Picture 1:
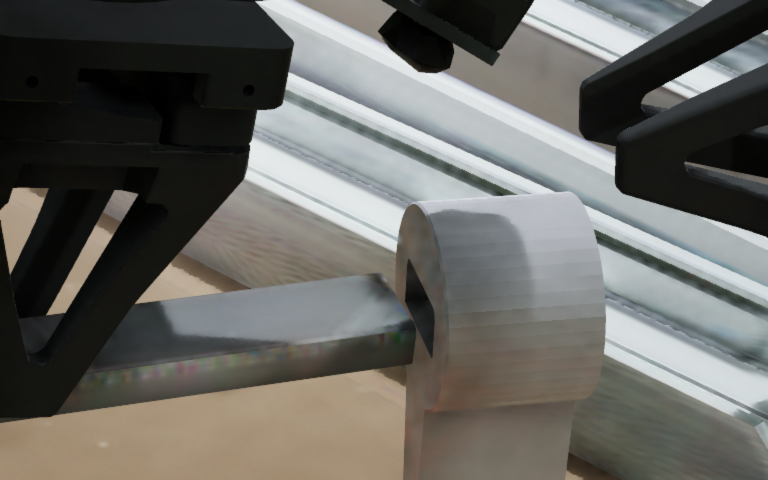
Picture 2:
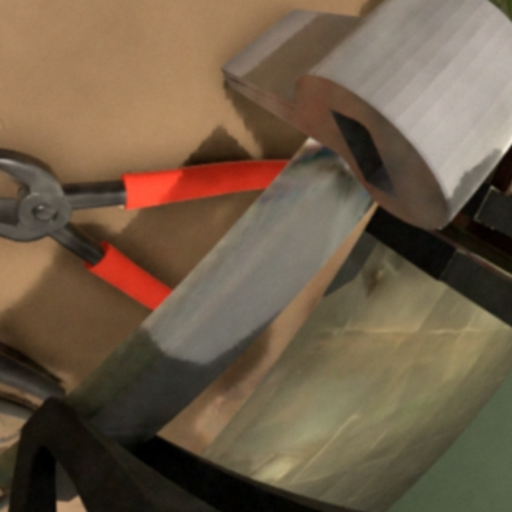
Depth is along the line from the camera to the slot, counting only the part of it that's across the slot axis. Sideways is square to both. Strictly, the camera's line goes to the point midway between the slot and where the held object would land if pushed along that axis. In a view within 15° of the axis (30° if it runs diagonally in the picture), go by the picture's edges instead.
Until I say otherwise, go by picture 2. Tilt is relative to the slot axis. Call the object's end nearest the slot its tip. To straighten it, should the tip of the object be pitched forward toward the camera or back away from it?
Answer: The tip should be pitched back away from the camera.
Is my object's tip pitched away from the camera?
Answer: No.
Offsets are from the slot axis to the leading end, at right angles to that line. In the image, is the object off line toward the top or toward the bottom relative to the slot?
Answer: Toward the top
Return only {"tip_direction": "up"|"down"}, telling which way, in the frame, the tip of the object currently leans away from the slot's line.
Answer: {"tip_direction": "up"}
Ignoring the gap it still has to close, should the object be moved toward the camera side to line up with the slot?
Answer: Yes
